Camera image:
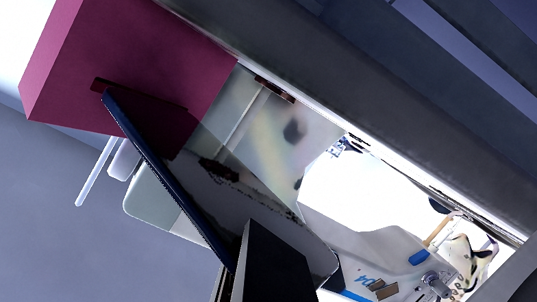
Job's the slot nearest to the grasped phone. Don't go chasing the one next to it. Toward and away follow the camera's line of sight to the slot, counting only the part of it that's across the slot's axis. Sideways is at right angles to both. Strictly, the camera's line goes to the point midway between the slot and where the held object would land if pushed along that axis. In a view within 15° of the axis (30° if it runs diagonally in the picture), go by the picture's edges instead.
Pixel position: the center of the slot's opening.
[146, 100]

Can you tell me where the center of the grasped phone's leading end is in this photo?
[148, 102]

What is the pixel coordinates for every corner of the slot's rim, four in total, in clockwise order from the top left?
[95, 75], [189, 108], [183, 118], [88, 90]

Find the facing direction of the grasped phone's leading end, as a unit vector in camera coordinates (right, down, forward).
[-0.61, -0.53, 0.59]

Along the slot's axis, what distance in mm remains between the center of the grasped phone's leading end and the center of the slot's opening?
3.0 mm

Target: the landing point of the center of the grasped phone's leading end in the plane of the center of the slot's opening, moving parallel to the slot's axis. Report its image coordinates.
[146, 100]

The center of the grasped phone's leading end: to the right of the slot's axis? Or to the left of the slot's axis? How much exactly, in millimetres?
Right, 0.3 mm

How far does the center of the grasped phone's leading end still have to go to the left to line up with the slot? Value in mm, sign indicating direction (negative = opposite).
+0.3

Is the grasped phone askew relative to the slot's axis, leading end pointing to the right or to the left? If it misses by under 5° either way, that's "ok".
ok

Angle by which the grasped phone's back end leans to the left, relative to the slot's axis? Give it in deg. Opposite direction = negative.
0

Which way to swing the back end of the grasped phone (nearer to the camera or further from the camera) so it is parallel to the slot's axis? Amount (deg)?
Nearer, 3°
